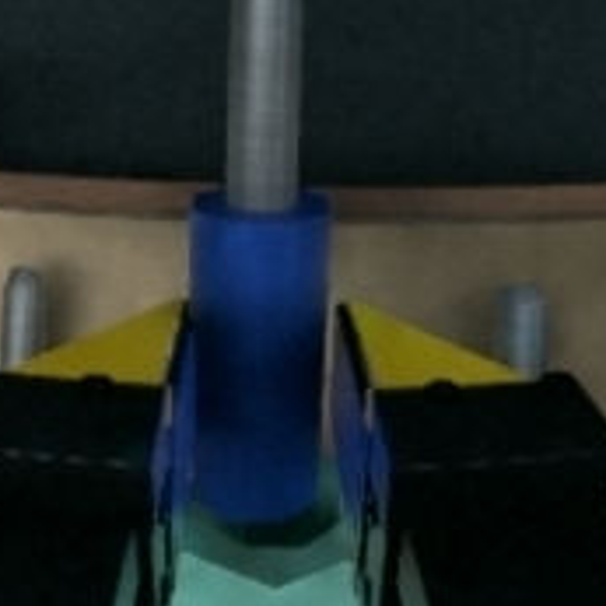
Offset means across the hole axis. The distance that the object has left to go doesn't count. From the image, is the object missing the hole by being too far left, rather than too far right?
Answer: Yes
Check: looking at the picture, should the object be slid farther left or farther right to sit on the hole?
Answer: Farther right
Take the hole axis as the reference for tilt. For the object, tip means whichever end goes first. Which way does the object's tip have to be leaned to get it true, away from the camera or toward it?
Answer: Away
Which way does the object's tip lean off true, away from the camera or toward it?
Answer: Toward
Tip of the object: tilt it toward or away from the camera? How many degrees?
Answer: Away, 3°
